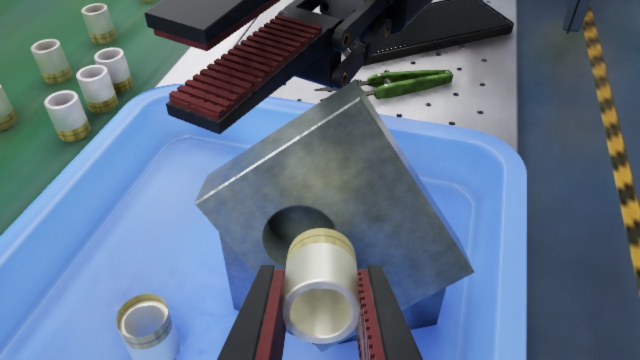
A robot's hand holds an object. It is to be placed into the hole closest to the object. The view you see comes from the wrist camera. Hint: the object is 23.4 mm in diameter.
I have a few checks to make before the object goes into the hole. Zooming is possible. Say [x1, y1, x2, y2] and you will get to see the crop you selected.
[240, 130, 440, 330]
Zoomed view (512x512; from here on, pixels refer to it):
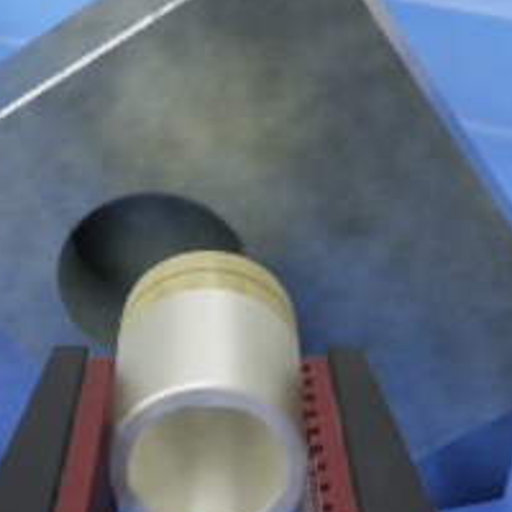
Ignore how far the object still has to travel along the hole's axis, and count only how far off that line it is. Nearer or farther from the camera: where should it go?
farther
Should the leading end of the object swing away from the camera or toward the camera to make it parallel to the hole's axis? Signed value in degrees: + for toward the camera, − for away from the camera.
-0.4
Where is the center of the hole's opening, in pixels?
[153, 278]
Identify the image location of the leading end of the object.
[208, 326]
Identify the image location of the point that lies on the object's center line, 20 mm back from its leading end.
[207, 416]
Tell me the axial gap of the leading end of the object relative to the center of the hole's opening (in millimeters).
15.9
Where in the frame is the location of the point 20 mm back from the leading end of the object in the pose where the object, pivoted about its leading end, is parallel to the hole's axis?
[208, 415]
